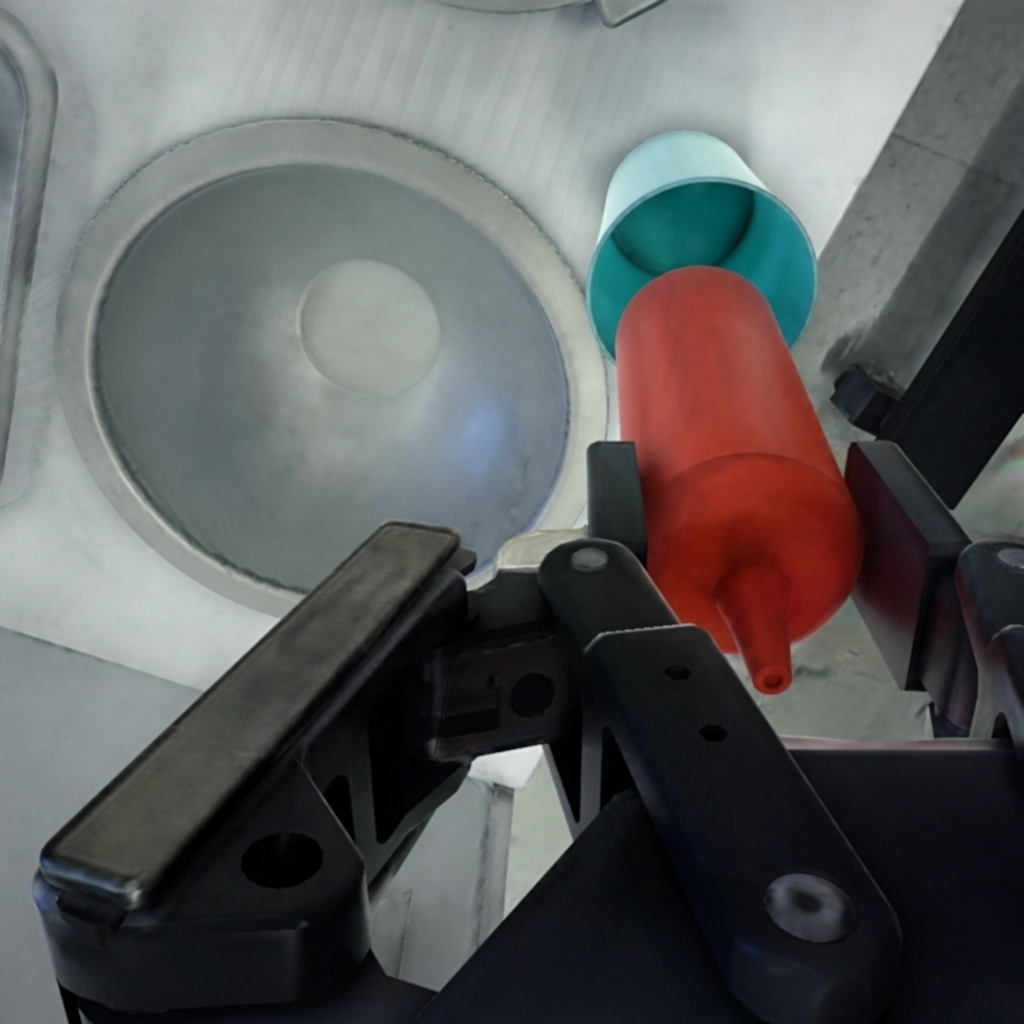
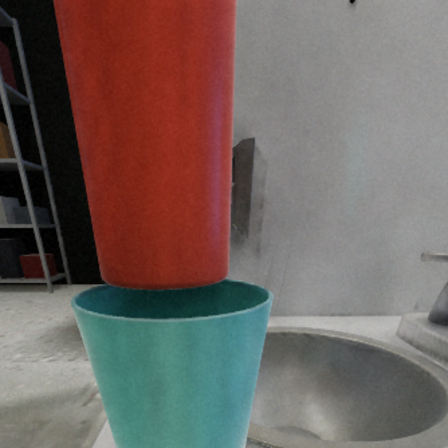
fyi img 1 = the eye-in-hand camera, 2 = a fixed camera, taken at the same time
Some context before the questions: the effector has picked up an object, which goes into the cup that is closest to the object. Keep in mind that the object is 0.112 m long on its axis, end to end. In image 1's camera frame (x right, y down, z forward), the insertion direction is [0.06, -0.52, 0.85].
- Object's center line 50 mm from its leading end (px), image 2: x=148, y=12
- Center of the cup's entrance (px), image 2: x=174, y=292
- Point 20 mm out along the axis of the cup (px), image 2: x=169, y=198
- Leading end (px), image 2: x=166, y=278
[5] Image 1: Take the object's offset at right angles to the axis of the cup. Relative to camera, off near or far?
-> Far
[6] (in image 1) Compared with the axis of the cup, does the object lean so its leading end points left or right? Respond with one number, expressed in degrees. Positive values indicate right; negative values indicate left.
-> 0
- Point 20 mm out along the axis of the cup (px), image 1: x=709, y=329
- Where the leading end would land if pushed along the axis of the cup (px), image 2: x=167, y=285
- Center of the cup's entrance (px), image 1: x=701, y=293
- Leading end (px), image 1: x=694, y=340
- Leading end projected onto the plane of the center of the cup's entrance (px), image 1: x=694, y=337
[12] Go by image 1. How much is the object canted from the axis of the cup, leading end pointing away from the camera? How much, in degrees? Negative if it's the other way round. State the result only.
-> 0
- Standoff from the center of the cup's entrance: 1.7 mm
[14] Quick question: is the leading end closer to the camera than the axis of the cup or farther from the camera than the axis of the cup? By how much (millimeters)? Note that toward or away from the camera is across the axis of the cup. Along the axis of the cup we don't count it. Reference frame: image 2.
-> Farther, 9.8 mm
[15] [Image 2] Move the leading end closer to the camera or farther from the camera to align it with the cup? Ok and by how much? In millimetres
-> Closer, 9.8 mm
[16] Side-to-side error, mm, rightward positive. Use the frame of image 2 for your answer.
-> -1.8 mm
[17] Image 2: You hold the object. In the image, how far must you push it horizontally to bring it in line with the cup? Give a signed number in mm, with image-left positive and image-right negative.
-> -1.8 mm
